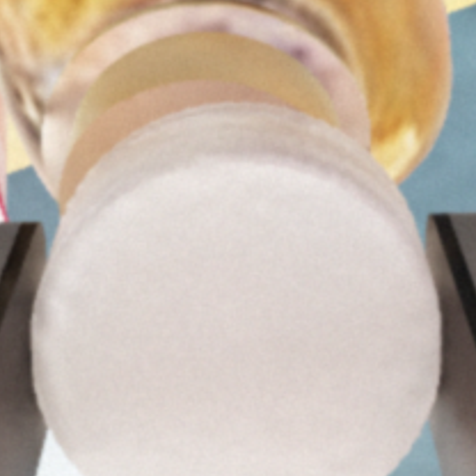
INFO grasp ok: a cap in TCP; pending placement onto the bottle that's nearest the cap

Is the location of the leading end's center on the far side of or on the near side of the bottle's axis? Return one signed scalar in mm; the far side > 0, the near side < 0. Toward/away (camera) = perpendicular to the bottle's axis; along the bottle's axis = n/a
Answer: 1.5

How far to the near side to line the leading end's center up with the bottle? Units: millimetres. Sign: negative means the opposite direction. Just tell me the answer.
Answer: 1.5

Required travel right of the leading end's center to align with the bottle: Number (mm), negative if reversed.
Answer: -3.9

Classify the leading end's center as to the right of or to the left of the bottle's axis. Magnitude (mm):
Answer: right, 3.9 mm

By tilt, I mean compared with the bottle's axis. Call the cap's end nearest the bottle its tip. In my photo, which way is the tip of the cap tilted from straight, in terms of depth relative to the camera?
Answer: Away from the camera

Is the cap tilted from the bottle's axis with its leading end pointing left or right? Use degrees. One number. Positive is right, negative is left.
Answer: 0

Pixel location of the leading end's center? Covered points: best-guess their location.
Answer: (237, 279)

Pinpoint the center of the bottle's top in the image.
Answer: (205, 205)

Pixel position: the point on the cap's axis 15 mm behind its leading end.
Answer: (237, 347)

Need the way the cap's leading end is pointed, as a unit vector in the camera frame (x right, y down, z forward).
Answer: [-0.03, -0.20, 0.98]

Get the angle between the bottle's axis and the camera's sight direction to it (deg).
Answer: 38°

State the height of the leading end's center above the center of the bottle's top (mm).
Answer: 10.1 mm

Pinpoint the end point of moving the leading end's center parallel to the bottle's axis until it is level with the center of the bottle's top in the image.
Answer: (239, 217)

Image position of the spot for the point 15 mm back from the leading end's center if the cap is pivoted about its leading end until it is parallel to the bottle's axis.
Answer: (234, 385)
